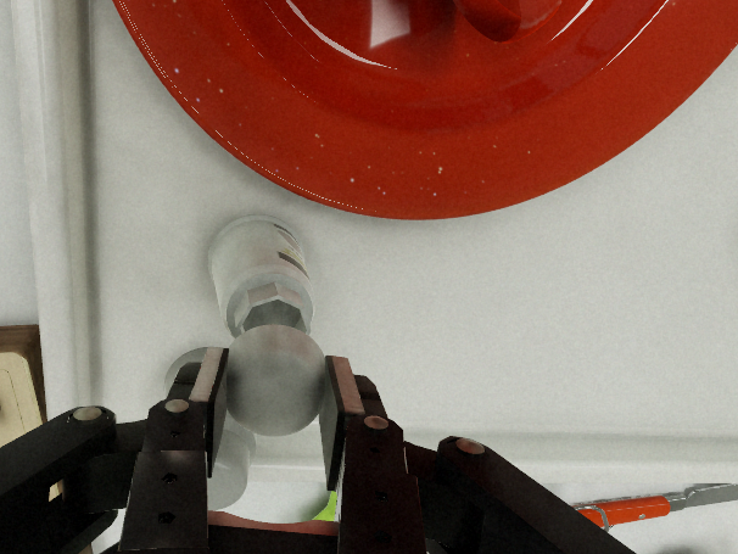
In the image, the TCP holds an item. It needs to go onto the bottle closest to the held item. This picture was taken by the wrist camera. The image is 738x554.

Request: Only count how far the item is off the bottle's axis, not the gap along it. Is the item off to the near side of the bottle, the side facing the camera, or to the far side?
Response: far
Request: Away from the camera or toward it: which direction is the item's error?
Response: Away from the camera.
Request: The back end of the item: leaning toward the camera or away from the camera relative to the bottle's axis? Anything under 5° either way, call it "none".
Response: none
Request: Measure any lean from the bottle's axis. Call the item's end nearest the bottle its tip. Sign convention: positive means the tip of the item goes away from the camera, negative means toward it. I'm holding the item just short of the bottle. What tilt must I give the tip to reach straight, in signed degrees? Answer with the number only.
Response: -4
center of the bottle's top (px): [273, 329]
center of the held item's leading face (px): [274, 371]
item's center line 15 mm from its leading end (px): [273, 399]
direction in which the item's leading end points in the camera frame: [0.05, -0.41, 0.91]
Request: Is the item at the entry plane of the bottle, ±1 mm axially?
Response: no
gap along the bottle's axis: 23 mm
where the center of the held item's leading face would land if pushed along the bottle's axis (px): [266, 333]
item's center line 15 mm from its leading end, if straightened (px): [281, 400]
